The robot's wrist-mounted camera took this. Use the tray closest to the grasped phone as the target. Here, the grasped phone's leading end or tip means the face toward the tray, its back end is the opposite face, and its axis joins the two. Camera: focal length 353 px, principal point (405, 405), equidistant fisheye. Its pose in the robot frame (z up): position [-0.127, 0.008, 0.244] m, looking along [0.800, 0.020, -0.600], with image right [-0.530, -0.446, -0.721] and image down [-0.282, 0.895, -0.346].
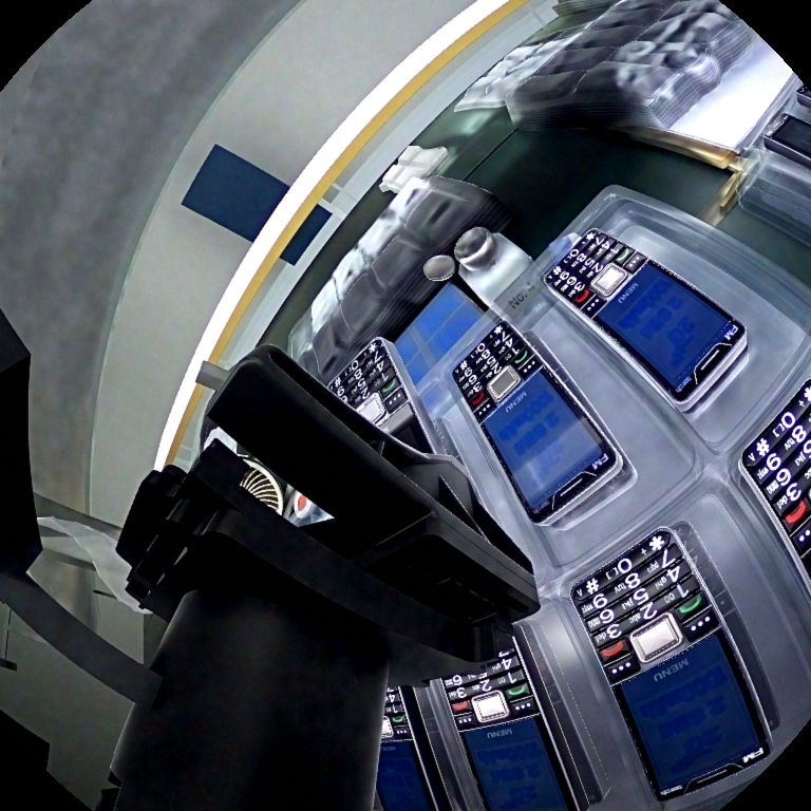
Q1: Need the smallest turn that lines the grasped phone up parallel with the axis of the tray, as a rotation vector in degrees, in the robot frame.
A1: [3, 12, 0]

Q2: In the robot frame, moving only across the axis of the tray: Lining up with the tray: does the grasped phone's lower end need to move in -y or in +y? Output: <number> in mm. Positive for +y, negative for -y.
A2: 20.4

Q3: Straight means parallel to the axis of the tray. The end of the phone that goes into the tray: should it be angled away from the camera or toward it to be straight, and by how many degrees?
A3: Toward the camera, 11°

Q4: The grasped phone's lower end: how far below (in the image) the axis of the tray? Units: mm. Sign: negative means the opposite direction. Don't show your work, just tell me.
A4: -22.5

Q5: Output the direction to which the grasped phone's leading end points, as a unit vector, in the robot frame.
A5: [0.21, -0.05, -0.98]

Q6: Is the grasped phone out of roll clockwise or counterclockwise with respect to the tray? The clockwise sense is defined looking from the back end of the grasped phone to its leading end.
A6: Clockwise

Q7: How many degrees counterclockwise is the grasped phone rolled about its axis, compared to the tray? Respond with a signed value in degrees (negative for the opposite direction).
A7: -4

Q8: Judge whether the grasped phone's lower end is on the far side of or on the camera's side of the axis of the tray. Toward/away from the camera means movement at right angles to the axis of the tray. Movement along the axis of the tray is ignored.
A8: Far side

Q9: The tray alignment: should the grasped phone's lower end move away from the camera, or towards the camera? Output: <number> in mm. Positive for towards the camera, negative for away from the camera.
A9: 5.6

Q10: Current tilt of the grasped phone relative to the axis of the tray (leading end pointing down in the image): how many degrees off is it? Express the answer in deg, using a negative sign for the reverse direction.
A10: -5
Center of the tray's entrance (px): (432, 499)
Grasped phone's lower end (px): (398, 446)
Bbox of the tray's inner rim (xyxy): [366, 374, 545, 640]
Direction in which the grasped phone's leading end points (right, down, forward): [0.62, 0.24, 0.75]
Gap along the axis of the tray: 31.3 mm
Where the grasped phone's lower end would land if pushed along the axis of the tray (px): (437, 461)
